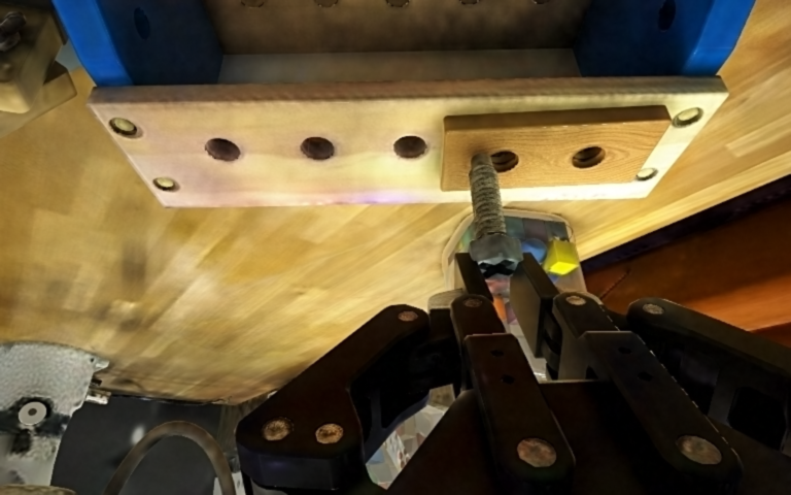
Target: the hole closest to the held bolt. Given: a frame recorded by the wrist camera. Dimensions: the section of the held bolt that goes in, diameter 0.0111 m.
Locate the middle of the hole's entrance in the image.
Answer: (501,162)
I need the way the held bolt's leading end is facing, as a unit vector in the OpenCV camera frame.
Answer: [-0.01, -0.87, 0.49]
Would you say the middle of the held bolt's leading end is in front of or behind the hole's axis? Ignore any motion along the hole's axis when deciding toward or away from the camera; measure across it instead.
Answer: in front
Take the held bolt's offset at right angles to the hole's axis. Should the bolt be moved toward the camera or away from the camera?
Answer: away from the camera
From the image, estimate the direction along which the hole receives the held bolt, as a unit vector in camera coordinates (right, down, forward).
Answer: [-0.03, -0.87, 0.49]
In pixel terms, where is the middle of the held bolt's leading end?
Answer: (480,159)
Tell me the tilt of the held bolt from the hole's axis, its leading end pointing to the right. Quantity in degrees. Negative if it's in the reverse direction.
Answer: +1
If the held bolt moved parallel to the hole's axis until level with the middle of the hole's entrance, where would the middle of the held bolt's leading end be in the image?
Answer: (480,155)
